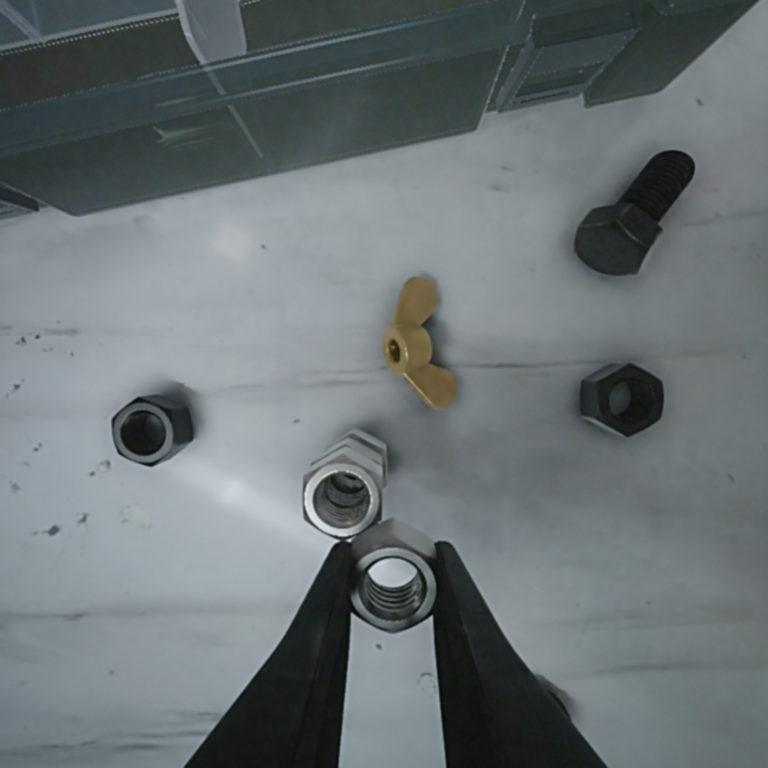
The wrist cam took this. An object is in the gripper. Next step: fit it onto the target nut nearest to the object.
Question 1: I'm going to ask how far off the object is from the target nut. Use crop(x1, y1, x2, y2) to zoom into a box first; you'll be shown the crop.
crop(270, 410, 540, 680)
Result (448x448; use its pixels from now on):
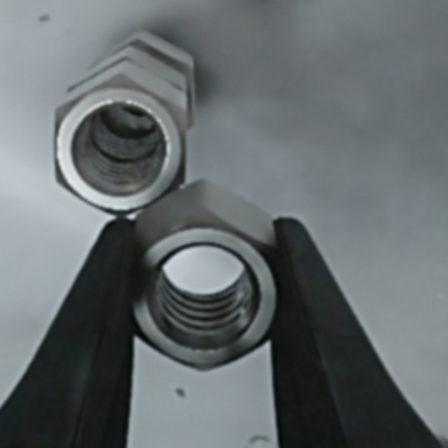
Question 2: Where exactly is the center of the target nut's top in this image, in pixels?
[118, 149]
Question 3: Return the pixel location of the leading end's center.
[203, 249]
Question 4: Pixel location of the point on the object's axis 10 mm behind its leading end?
[203, 287]
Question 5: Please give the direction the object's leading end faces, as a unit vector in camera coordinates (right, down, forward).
[0.03, -0.10, 1.00]
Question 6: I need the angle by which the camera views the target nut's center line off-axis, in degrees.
23°
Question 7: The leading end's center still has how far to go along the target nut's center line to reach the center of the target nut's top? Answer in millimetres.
4.2 mm
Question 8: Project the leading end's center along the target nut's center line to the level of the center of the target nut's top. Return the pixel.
[203, 236]
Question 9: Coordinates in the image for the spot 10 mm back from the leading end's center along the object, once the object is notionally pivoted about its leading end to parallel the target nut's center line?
[203, 285]
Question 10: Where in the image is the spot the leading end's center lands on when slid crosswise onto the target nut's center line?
[114, 158]
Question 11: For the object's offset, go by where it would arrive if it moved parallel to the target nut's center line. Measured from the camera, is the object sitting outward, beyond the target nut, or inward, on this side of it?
Outward
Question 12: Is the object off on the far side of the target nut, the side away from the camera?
Yes
